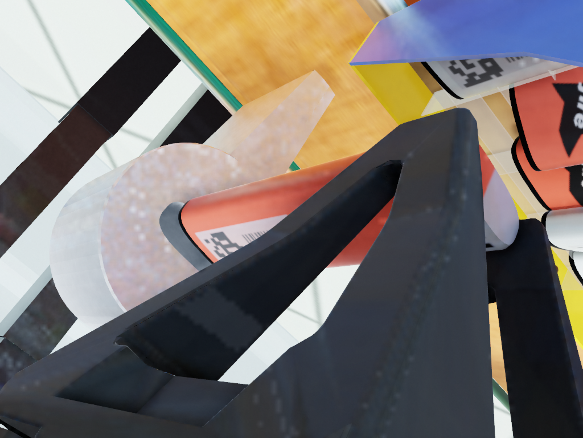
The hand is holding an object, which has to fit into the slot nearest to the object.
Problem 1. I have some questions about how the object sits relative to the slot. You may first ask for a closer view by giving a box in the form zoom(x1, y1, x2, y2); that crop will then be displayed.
zoom(120, 160, 280, 320)
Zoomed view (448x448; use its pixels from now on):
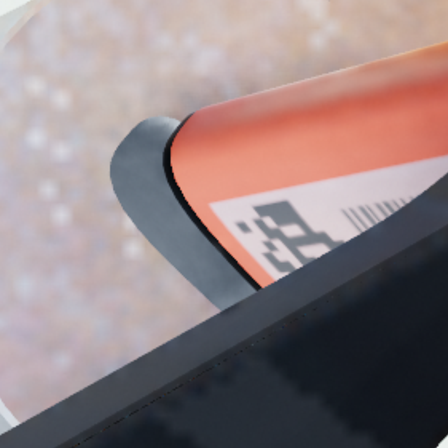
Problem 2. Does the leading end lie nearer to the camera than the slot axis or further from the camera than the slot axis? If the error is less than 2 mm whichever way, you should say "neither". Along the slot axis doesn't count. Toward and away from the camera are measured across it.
neither
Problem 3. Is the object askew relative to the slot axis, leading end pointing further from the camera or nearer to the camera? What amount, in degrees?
Nearer, 8 degrees
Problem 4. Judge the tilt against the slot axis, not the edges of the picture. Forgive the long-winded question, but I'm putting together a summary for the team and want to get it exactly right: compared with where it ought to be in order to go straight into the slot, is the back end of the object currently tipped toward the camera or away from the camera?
Away
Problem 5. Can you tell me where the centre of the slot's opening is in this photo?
(219, 228)
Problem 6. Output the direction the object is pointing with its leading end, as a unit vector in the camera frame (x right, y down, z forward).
[-0.67, 0.13, 0.73]
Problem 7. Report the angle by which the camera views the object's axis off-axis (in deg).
36 degrees
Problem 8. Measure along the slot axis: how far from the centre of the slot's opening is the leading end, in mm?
7 mm
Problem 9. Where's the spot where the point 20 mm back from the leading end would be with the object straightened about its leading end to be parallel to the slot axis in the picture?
(370, 200)
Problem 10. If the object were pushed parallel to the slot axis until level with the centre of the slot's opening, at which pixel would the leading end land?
(224, 228)
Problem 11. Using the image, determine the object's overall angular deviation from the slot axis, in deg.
8 degrees
